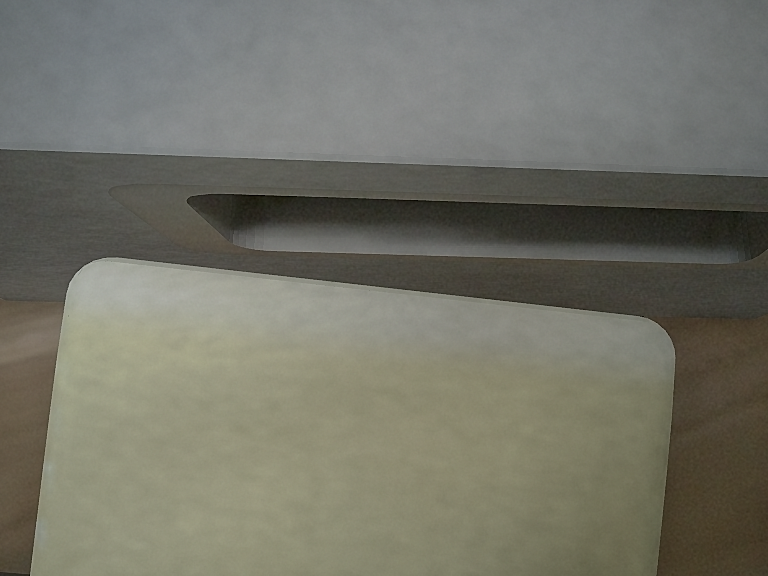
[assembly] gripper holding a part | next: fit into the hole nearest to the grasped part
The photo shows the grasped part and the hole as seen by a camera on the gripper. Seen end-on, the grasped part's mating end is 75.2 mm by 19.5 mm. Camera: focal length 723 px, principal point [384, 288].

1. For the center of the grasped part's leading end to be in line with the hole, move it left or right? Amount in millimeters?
Right, 13.6 mm

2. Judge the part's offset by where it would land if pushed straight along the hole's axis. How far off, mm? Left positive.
13.6 mm

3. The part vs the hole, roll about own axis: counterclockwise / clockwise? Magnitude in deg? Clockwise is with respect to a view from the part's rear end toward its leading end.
Clockwise, 2°

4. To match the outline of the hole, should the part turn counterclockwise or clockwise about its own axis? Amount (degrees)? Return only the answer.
Counterclockwise, 2°

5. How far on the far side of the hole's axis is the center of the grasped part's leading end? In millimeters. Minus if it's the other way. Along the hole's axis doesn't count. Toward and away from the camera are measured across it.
-1.5

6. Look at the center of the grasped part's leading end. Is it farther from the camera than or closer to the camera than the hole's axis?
Closer

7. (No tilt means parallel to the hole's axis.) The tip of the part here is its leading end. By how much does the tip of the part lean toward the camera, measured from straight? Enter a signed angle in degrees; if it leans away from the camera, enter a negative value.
11°

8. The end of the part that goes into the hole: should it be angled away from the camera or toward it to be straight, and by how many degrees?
Away from the camera, 11°
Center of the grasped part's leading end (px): [392, 289]
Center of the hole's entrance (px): [498, 233]
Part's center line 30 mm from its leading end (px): [366, 527]
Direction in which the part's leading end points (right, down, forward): [0.11, -0.99, 0.05]
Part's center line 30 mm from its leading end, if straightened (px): [390, 538]
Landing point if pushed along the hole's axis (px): [393, 231]
